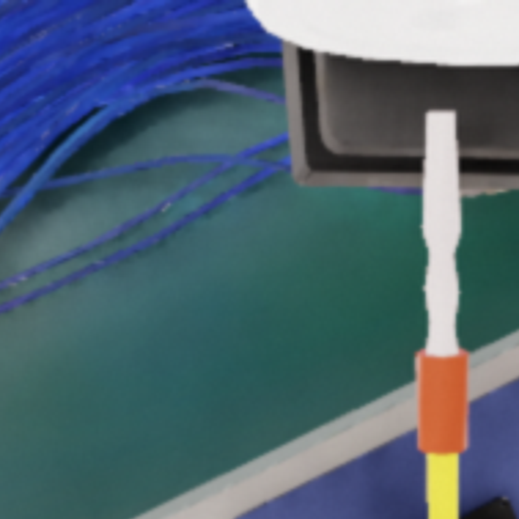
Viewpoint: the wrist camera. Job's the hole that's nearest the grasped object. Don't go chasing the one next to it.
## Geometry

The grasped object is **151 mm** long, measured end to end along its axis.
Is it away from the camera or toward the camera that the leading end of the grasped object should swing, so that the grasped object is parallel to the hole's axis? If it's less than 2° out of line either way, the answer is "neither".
Away
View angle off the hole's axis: 75°
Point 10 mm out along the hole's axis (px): [443, 250]
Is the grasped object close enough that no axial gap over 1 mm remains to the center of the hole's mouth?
No
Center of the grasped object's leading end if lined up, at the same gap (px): [441, 109]
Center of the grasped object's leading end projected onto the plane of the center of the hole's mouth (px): [439, 32]
